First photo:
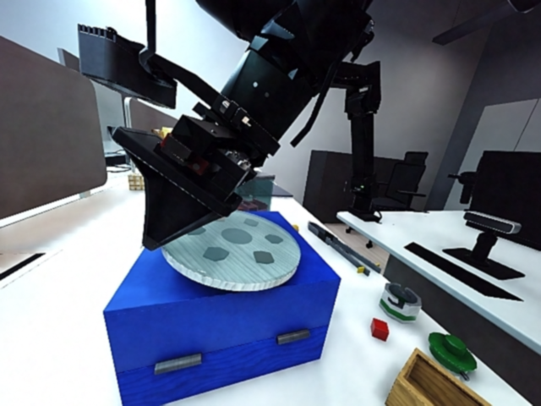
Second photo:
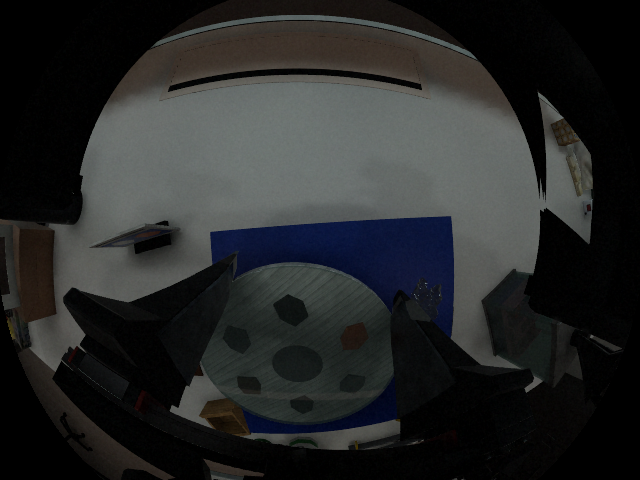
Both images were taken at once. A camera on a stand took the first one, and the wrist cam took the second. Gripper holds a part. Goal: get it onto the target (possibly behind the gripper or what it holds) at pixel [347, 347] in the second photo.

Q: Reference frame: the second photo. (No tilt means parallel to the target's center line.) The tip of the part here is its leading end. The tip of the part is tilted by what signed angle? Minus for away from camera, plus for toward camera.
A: +9°
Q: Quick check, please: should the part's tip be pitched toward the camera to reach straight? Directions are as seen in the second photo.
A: No
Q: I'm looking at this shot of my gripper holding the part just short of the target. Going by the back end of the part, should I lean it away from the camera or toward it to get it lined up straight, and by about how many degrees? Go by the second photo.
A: Toward the camera, 9°
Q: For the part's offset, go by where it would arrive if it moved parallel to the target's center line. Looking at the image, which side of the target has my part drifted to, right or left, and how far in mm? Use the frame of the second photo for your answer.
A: Left, 32.6 mm
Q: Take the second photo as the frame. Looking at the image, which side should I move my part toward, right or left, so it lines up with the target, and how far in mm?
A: Right, 32.6 mm
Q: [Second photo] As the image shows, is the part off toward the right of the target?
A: No
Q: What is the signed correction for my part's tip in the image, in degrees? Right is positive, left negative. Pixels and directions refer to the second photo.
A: -3°
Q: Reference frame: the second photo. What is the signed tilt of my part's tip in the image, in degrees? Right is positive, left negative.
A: 3°
